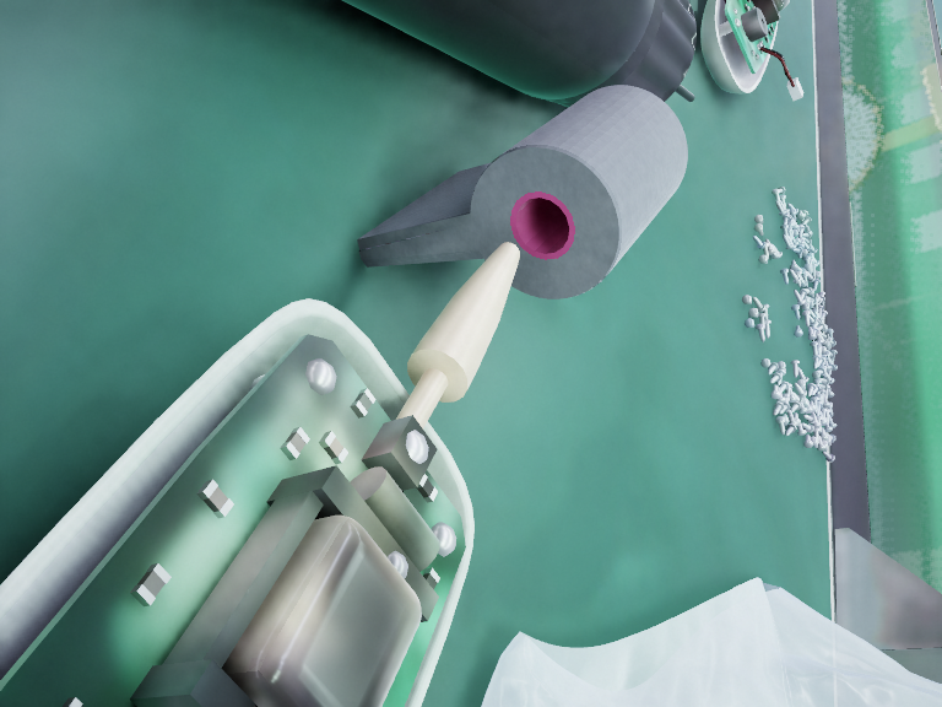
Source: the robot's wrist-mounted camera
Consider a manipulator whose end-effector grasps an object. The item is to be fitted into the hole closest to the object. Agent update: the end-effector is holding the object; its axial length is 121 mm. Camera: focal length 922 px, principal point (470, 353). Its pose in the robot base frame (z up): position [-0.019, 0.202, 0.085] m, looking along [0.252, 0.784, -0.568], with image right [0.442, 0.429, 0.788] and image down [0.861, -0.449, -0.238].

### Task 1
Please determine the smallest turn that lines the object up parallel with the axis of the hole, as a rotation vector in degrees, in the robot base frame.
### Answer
[2, 0, -10]
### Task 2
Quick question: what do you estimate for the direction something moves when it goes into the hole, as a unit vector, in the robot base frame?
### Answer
[0.00, 1.00, 0.00]
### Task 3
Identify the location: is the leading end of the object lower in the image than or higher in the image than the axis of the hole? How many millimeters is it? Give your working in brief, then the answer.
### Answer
Leading end at (509, 252), hole at (542, 226)
Gap along the axis ≈ 9.5 mm
Pushed straight in, it lands at (539, 225)
Its miss has a component of 0.5 px up in the image
Scale that way ≈ 7.37 px/mm
Offset = 0.5 / 7.37 = 0.1 mm
Answer: Higher, 0.1 mm
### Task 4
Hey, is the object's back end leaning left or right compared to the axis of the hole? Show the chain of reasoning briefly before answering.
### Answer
Leading end at (509, 252)
50 mm back along its center line: (323, 571)
If it were straight, that would be at (251, 488)
The difference has a component of 60.7 px right
At about 11.26 px/mm, that's 60.7 / 11.26 = 5.4 mm
Its back end leans asin(5.4 / 50) = 6° that way, so its leading end points left
Answer: Right
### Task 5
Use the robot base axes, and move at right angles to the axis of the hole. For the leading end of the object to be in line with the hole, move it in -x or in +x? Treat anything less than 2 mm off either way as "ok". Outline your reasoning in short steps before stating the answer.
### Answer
Move right ≈ 0.4 mm, along [0.49, 0.00, 0.87]
Move down in the image ≈ 0.1 mm, along [0.87, 0.00, -0.49]
x: 0.4 × 0.49 + 0.1 × 0.87 = 0.3 mm
Answer: ok
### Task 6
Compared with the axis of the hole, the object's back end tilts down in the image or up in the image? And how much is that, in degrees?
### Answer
Down, 8°
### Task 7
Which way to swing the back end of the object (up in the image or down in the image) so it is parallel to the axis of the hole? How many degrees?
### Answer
Up, 8°
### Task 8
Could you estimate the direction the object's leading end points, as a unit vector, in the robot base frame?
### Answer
[-0.17, 0.98, -0.03]
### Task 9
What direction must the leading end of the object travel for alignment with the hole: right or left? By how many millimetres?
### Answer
Right, 0.4 mm
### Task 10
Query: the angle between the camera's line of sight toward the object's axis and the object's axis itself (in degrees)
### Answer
35°
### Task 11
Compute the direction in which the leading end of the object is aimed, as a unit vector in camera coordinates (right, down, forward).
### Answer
[0.32, -0.59, 0.74]
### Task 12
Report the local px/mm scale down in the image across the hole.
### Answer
7.4
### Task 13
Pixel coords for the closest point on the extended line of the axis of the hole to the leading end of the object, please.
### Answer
(513, 253)
